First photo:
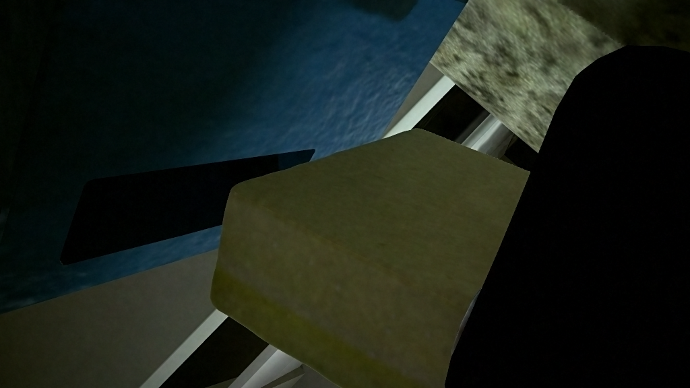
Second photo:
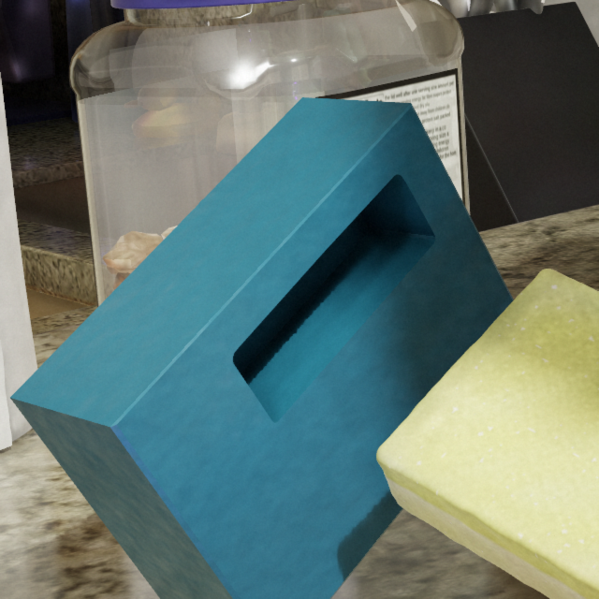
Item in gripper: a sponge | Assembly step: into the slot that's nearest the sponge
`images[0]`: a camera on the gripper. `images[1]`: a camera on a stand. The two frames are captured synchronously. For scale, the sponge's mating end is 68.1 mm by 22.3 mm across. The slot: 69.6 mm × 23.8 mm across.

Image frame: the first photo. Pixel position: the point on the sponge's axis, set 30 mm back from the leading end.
(465, 264)
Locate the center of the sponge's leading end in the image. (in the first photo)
(328, 196)
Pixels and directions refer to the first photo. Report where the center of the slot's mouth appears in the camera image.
(207, 198)
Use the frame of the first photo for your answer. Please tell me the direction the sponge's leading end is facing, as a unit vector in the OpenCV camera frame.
[-0.83, -0.40, 0.40]
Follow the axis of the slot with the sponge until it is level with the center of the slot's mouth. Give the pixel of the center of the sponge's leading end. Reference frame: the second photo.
(387, 363)
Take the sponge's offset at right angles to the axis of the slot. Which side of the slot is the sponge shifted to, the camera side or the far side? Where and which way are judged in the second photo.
The far side, 21.8 mm.
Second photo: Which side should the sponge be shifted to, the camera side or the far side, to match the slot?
The camera side, 21.8 mm.
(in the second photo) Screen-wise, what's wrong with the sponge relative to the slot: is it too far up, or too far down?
It's too far down on the screen.
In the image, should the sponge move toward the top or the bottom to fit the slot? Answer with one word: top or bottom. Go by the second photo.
top
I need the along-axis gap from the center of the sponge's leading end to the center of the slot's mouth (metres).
0.0282 m
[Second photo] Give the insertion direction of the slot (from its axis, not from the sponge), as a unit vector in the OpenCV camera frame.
[-0.66, -0.12, 0.74]
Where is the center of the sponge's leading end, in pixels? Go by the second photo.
(467, 380)
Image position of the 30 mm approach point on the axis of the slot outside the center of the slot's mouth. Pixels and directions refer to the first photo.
(286, 286)
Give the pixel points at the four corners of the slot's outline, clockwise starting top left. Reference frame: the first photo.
(86, 180), (317, 147), (281, 209), (55, 268)
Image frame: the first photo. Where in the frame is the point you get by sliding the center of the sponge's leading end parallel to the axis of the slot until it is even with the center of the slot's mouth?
(243, 111)
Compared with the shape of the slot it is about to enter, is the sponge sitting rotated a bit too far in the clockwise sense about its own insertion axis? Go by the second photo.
No
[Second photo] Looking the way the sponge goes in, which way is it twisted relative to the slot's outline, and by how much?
Counterclockwise, 2°
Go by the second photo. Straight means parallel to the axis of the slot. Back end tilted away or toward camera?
away
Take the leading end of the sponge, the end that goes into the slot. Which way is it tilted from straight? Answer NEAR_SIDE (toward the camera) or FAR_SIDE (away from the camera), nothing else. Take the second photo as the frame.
NEAR_SIDE
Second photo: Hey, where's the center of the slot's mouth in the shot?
(337, 295)
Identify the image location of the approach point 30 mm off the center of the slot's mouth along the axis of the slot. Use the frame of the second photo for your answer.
(424, 309)
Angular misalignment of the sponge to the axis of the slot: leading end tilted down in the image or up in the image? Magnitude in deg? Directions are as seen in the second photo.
up, 14°
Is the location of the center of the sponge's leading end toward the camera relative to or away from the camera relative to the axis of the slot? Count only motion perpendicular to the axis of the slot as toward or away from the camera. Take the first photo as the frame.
toward
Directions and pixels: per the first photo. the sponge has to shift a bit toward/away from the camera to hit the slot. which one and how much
away, 17.7 mm
